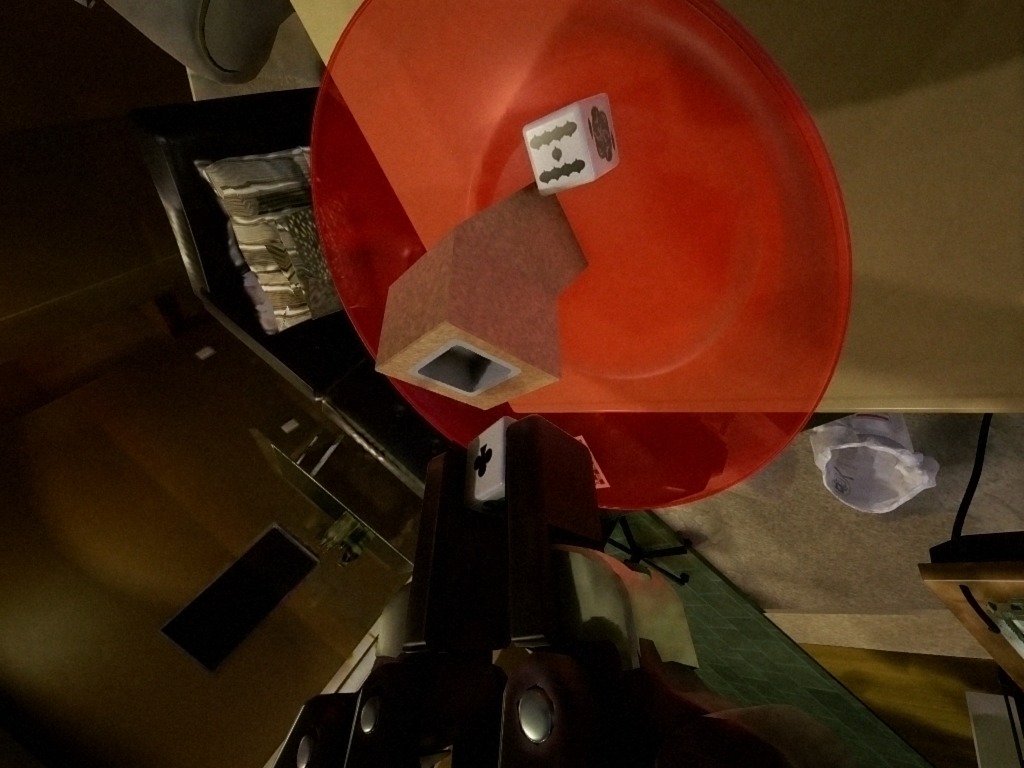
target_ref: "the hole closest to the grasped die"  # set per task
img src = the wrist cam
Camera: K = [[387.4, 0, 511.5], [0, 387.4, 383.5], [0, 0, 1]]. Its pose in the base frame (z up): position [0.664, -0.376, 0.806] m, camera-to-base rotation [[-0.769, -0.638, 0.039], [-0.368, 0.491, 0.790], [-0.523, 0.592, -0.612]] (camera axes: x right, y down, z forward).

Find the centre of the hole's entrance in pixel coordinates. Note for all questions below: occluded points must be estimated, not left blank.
[464, 371]
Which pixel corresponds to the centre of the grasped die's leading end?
[512, 439]
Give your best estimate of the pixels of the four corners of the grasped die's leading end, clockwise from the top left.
[463, 441], [505, 412], [562, 437], [518, 462]
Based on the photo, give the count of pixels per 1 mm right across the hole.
4.2
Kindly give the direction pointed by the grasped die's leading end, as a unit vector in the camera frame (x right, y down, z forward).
[0.01, -0.78, 0.62]
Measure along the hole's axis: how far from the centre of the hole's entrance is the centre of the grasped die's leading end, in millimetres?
15 mm
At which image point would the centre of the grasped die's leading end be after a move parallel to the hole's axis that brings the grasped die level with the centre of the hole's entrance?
[512, 380]
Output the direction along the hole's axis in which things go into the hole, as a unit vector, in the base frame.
[0.59, -0.09, -0.80]
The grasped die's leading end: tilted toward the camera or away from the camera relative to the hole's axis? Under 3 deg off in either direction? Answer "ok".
Away
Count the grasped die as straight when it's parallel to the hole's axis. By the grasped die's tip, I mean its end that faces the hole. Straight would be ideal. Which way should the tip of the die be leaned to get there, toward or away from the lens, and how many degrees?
Toward the lens, 12°
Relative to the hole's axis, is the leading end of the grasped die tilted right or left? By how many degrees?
Right, 1 deg
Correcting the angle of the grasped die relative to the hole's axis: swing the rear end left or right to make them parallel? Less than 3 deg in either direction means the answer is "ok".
ok
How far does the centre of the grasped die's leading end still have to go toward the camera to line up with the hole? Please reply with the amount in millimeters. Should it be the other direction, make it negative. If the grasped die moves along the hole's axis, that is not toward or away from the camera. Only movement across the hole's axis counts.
4
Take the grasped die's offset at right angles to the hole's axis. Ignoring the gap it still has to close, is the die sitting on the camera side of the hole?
No
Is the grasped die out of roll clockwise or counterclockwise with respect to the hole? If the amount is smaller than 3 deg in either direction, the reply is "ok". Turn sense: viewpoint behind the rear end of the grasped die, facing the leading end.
Counterclockwise
